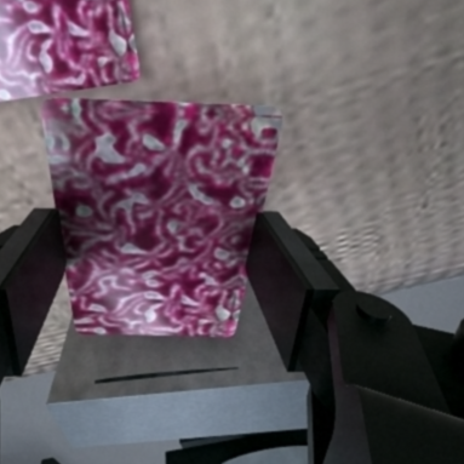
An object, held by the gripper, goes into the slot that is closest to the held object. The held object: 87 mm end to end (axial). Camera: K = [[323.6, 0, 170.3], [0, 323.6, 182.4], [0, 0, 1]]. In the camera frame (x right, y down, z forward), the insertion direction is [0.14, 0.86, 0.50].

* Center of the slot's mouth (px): (165, 373)
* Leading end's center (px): (155, 335)
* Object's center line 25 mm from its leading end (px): (157, 287)
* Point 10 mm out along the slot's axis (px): (162, 359)
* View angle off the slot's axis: 31°
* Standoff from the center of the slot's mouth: 24.9 mm
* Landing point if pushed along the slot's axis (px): (165, 373)
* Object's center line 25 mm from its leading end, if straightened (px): (143, 288)
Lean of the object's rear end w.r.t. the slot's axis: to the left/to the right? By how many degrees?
10° right
